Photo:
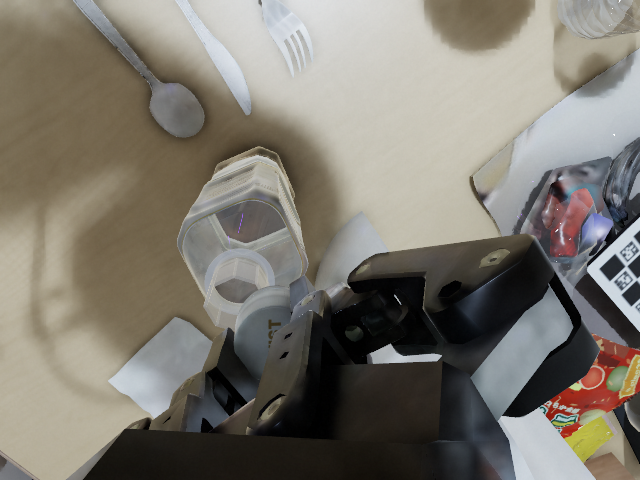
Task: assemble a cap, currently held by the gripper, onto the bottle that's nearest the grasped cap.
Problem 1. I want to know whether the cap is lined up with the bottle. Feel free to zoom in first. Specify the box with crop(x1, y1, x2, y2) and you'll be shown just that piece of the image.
crop(150, 210, 380, 440)
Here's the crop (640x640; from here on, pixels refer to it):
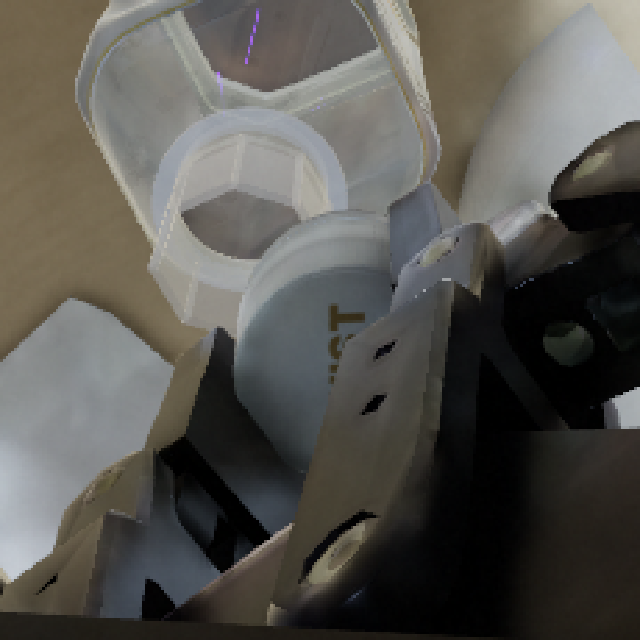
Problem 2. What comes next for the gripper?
Tilt the cap's back end 11 deg to the far side, pivoting on its leading end. Move the cap 15.9 mm left and 4.7 mm to the near side. Then guide it straight on.
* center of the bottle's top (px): [241, 263]
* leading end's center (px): [347, 316]
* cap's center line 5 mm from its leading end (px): [347, 328]
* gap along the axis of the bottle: 5.9 mm
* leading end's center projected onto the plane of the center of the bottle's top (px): [346, 296]
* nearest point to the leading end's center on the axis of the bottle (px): [238, 282]
